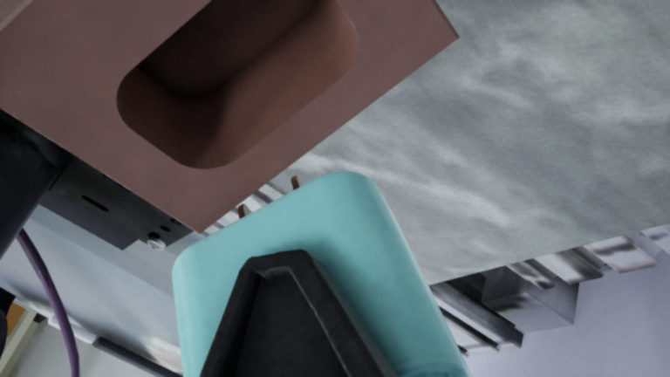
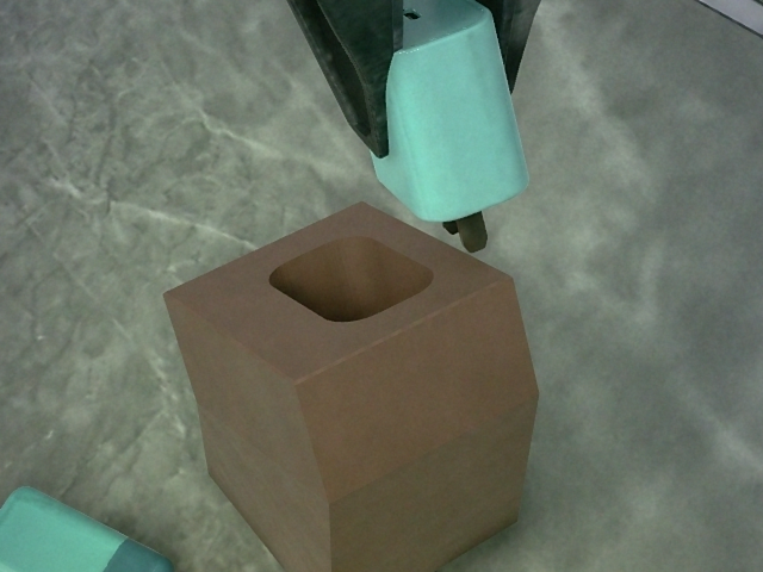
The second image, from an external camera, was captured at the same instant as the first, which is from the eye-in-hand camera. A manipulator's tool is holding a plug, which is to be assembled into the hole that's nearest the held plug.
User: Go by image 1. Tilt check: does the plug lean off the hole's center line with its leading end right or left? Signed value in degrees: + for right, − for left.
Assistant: 0

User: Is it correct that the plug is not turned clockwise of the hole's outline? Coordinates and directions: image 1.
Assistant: No

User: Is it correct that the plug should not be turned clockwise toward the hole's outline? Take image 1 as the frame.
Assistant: Yes

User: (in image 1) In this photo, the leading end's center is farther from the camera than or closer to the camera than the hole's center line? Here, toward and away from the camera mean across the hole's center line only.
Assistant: Farther

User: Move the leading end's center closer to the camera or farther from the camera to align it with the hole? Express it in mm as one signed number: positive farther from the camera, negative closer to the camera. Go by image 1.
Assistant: -29

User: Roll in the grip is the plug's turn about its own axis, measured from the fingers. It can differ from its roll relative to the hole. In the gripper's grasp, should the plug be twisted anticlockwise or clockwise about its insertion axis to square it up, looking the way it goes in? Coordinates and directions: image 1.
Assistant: Anticlockwise

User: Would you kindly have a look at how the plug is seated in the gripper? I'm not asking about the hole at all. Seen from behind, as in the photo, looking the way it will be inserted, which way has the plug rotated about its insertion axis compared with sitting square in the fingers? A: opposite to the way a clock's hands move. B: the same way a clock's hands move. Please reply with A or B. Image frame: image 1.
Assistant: B
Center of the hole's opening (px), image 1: (240, 75)
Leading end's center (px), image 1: (271, 195)
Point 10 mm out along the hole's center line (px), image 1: (250, 106)
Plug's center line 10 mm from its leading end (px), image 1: (281, 228)
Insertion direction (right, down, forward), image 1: [-0.27, -0.66, 0.70]
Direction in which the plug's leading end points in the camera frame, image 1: [-0.27, -0.65, 0.71]
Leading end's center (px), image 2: (467, 241)
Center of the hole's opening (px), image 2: (349, 277)
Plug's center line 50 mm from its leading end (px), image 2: (419, 46)
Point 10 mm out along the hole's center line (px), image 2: (339, 240)
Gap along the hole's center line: 3 mm
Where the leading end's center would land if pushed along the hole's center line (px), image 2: (469, 250)
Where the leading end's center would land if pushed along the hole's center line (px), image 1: (269, 187)

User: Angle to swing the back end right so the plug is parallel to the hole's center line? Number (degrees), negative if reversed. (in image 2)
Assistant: 0

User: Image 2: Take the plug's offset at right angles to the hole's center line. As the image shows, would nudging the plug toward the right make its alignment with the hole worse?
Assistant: Yes

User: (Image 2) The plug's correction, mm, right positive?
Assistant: -29 mm
